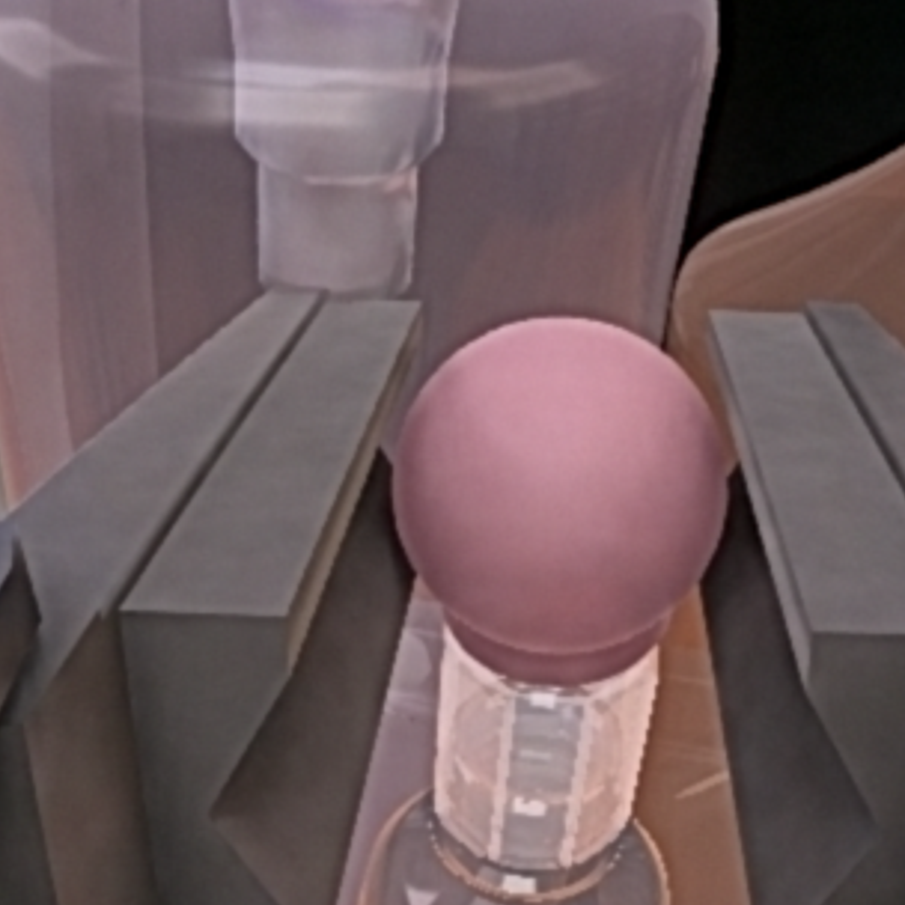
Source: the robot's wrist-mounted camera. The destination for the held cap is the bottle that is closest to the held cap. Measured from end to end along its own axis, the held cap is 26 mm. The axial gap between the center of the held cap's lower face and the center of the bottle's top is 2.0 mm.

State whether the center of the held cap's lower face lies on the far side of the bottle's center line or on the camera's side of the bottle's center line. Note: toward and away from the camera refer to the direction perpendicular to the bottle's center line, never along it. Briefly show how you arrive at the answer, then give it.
Bottom at (556, 593), bottle at (553, 630)
Gap along the axis ≈ 2.0 mm
Pushed straight on, it lands at (554, 611)
Its miss has a component of 18.5 px away from the camera
Scale that way ≈ 8.14 px/mm
Offset = 18.5 / 8.14 = 2.3 mm
Answer: far side
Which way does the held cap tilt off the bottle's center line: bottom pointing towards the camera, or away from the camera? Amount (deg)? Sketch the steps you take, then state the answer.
If it were straight, the held cap would be seen about 49° from end-on
It's seen about 39° from end-on
Its back end leans 49 - 39 = 10° towards the camera, so its bottom points away from the camera
Answer: away, 10°
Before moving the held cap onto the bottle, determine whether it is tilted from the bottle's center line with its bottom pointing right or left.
right
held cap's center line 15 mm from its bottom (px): (560, 467)
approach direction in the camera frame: [-0.11, 0.77, 0.63]
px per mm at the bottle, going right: 12.2
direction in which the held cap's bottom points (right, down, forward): [-0.03, 0.66, 0.75]
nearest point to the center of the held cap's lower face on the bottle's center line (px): (555, 612)
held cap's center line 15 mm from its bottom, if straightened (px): (576, 446)
